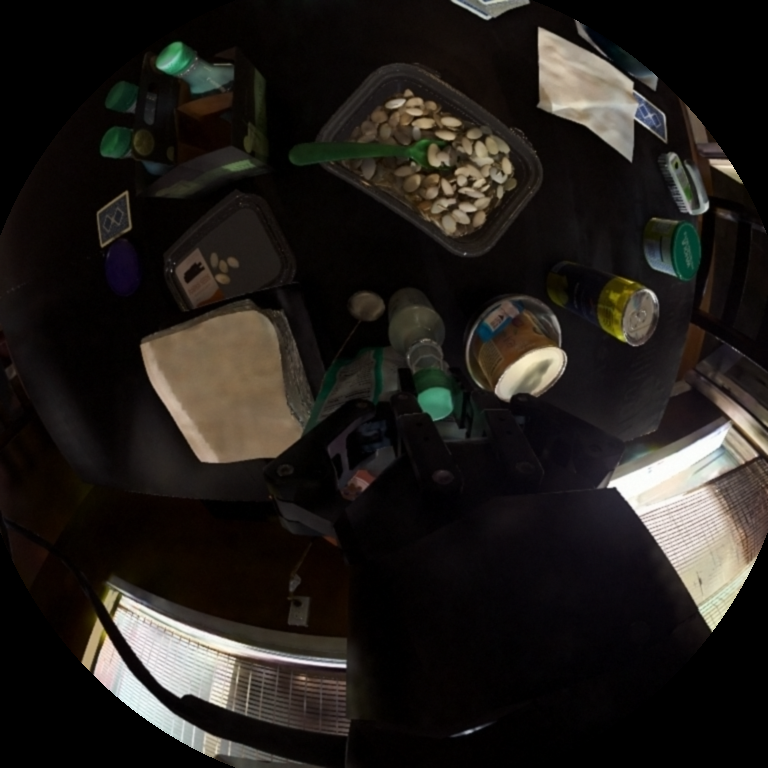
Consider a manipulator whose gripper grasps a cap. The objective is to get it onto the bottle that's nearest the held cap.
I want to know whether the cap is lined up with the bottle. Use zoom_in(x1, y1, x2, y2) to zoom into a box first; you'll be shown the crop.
zoom_in(370, 330, 470, 430)
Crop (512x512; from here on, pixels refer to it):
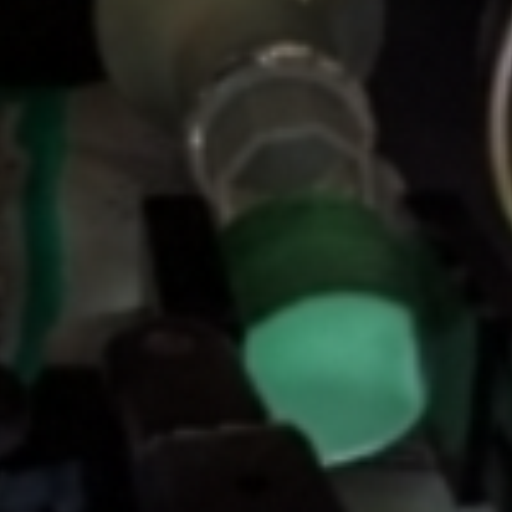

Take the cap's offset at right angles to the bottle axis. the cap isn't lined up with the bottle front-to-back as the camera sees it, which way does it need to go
forward, toward the camera

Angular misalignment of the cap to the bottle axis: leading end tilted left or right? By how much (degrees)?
0°

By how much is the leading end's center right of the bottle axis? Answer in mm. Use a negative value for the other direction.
-2

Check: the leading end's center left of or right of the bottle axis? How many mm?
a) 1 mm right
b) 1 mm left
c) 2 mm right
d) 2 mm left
d
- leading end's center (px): (301, 281)
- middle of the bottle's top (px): (297, 198)
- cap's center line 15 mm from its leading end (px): (323, 359)
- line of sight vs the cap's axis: 36°
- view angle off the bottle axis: 28°
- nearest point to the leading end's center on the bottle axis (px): (314, 256)
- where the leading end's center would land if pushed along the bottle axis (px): (285, 222)
